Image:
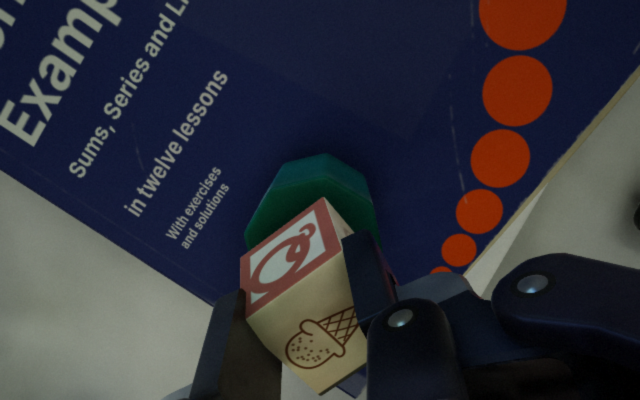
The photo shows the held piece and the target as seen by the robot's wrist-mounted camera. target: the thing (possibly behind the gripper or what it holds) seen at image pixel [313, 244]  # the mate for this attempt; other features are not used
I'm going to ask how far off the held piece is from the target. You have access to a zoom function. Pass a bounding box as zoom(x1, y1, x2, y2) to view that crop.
zoom(150, 90, 430, 370)
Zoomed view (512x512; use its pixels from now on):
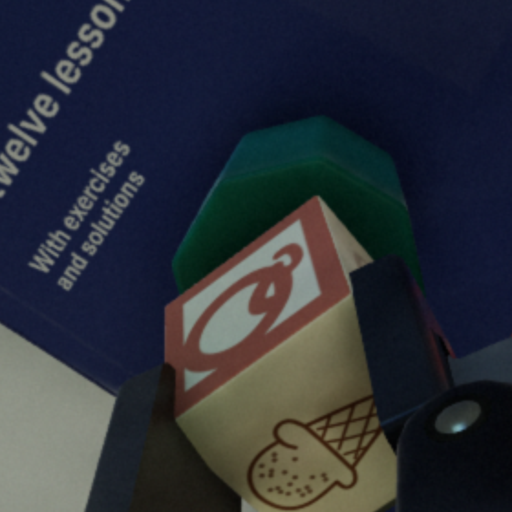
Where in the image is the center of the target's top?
(298, 283)
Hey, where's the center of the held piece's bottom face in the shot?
(301, 317)
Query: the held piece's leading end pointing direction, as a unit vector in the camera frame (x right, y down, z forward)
[-0.14, -0.42, 0.90]
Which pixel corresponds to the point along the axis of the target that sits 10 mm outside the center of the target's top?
(296, 306)
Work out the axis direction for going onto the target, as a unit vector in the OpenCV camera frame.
[0.02, -0.25, 0.97]
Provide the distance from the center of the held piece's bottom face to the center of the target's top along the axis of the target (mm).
4.1 mm
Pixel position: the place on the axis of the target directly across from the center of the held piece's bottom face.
(297, 292)
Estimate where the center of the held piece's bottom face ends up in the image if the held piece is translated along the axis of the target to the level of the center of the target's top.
(302, 308)
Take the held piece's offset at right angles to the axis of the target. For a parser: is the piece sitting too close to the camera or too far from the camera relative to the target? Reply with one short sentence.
It is too far from the camera.
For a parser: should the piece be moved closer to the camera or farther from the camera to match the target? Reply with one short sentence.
It should be moved closer to the camera.
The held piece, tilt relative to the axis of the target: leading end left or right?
Left
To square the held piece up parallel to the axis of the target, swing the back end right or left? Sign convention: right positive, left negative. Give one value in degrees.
-10
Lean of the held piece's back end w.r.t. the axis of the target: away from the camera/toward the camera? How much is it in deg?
Away, 10°
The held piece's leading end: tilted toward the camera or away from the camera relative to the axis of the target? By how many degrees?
Toward, 10°
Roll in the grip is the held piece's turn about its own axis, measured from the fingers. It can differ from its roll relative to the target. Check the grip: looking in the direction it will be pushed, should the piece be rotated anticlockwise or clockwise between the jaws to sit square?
It should be rotated clockwise between the jaws.
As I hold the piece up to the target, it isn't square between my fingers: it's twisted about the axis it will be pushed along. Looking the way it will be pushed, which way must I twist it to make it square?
Clockwise
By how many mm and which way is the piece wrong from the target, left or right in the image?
0.9 mm right
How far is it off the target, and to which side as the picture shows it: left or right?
0.9 mm to the right
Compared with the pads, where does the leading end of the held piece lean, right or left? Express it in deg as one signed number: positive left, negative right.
+2
